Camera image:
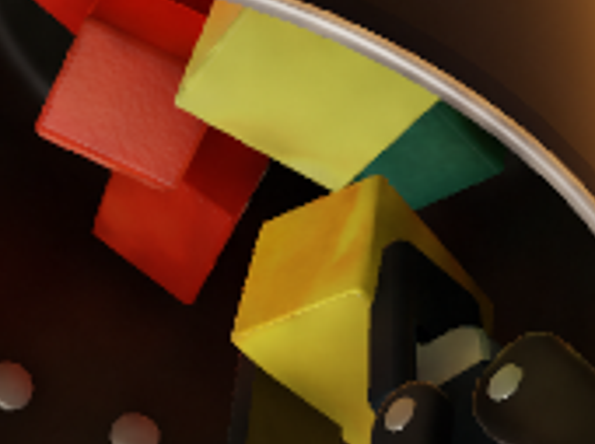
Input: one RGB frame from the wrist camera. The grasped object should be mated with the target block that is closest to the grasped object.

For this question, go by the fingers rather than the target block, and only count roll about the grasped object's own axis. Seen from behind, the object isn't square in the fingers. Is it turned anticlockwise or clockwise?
clockwise

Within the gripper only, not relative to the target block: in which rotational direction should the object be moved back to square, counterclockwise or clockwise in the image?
Counterclockwise

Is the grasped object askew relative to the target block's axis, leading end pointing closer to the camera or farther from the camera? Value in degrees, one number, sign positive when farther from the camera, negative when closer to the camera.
+6

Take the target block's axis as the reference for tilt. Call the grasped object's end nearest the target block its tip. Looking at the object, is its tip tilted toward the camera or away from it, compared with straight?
away

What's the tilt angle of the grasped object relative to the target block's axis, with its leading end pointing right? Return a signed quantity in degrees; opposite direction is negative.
-1

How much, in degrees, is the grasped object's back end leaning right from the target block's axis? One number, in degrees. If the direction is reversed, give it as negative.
+1

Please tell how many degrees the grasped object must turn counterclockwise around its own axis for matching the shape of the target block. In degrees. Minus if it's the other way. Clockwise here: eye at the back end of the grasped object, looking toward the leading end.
+5

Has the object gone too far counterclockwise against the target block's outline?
No

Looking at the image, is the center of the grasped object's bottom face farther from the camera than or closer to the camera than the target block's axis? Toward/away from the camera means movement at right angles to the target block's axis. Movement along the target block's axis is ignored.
farther

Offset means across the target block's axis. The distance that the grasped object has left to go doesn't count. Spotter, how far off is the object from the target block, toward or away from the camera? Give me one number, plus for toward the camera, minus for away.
-2.6 mm
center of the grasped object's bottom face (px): [380, 264]
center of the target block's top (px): [400, 154]
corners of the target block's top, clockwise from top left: [294, 137], [411, 75], [507, 173], [392, 223]
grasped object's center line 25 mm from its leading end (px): [364, 365]
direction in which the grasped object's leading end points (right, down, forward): [0.10, -0.74, 0.66]
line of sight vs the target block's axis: 47 degrees
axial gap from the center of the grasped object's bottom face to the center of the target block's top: 27.0 mm
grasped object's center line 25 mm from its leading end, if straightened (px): [360, 373]
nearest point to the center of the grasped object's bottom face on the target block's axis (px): [382, 256]
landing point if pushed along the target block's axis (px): [398, 163]
